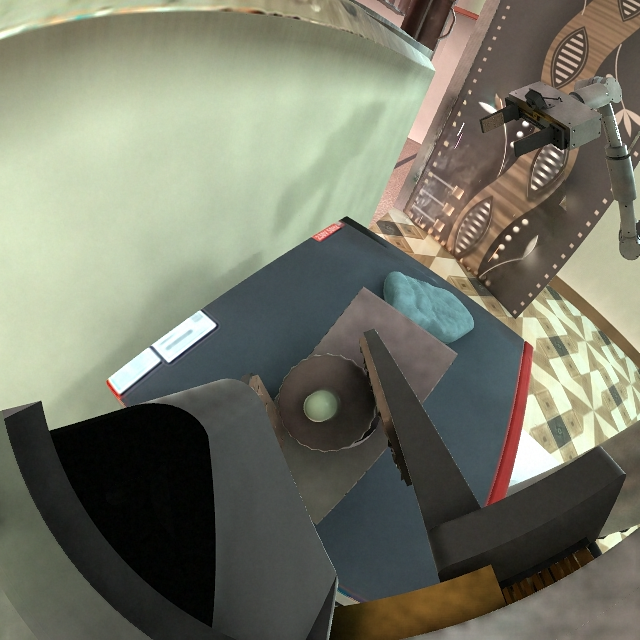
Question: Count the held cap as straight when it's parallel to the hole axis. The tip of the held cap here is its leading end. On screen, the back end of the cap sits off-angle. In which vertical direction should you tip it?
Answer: Up

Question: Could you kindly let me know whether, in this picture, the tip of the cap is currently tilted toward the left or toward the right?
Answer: The tip is tilted toward the left.

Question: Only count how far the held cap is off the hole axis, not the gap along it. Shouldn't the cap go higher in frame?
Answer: No

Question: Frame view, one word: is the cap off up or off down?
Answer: up

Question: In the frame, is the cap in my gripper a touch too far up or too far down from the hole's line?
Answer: up
